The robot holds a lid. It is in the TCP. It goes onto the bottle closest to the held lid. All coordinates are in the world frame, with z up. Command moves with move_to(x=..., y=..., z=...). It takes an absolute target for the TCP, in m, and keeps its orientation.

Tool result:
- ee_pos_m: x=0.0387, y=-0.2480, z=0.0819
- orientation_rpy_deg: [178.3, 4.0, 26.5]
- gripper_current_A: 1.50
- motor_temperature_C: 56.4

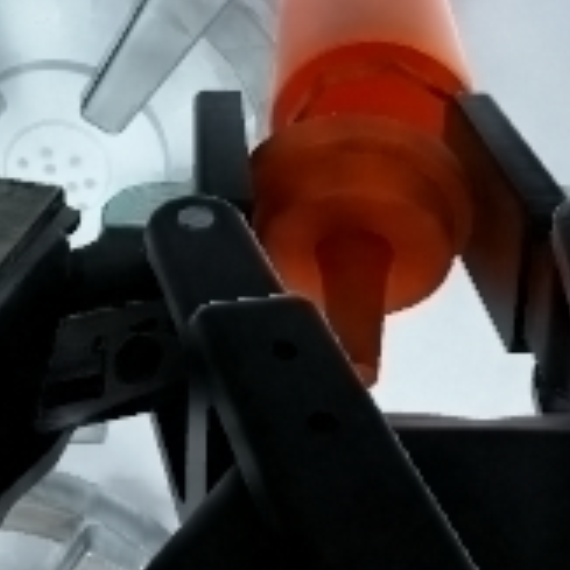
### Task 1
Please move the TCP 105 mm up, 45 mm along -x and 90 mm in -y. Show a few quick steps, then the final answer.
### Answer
Now at x=0.0387, y=-0.2480, z=0.0819
Move by x=-0.0450, y=-0.0900, z=0.1050
x: 0.0387 - 0.0450 = -0.0063
y: -0.2480 - 0.0900 = -0.3380
z: 0.0819 + 0.1050 = 0.1869
So: move_to(x=-0.0063, y=-0.3380, z=0.1869)
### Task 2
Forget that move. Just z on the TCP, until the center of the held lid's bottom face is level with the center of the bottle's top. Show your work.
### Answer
Now at x=0.0387, y=-0.2480, z=0.0819
Move by x=0.0000, y=0.0000, z=-0.0145
x: 0.0387 + 0.0000 = 0.0387
y: -0.2480 + 0.0000 = -0.2480
z: 0.0819 - 0.0145 = 0.0674
So: move_to(x=0.0387, y=-0.2480, z=0.0674)
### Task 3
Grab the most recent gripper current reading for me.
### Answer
1.50 A
